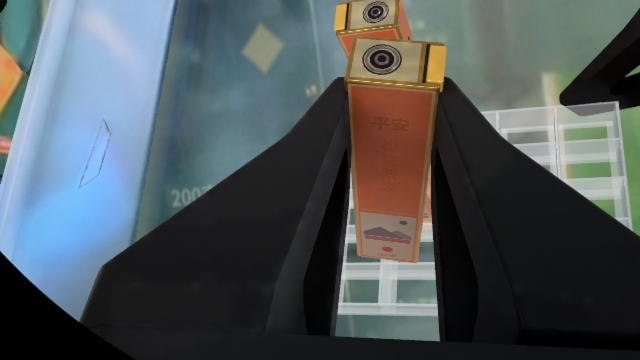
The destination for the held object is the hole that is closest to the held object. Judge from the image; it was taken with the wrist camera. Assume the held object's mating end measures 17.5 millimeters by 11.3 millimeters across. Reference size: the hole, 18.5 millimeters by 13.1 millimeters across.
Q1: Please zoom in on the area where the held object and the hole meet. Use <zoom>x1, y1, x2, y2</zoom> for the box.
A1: <zoom>250, 90, 520, 360</zoom>
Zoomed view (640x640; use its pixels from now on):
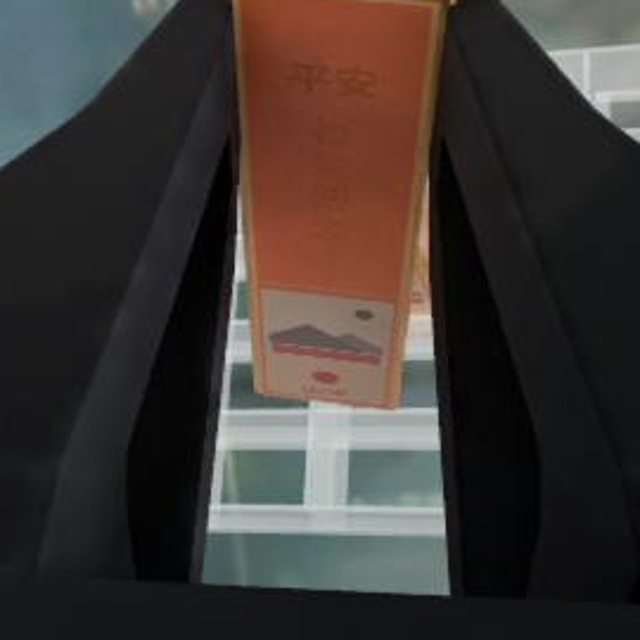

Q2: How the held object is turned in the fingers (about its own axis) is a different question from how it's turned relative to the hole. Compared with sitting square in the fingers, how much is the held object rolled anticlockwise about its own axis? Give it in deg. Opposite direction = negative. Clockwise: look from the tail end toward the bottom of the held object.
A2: -5.8

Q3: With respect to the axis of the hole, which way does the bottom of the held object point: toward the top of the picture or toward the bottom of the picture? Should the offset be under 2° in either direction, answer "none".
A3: down

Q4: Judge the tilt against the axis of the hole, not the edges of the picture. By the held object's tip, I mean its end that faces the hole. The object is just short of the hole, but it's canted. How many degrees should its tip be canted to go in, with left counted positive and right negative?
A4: -13.5°

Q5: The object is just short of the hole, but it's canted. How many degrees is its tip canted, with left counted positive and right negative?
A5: +13.5°

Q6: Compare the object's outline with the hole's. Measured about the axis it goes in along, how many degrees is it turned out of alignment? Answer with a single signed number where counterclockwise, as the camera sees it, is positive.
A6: -3.5 degrees

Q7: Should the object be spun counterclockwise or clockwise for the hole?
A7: Counterclockwise

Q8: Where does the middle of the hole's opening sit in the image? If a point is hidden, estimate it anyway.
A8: (377, 459)

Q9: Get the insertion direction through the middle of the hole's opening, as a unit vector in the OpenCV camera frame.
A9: [0.31, 0.41, 0.86]

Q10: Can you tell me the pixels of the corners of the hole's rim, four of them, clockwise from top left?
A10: (314, 413), (445, 413), (443, 506), (309, 504)

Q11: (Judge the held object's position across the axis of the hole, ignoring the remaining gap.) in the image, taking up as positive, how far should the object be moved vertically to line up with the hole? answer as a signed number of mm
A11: -4.1 mm

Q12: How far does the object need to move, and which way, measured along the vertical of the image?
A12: 4.1 mm toward the bottom

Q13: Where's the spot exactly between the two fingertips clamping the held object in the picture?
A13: (336, 27)

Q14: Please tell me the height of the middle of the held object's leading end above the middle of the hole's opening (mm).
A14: 28.7 mm

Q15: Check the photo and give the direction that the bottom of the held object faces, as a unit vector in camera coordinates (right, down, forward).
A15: [0.08, 0.50, 0.86]

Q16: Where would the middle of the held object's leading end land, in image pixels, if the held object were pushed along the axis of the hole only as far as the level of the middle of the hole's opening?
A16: (375, 430)

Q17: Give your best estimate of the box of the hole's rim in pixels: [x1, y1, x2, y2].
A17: [309, 413, 445, 506]

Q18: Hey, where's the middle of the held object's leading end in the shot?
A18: (330, 362)
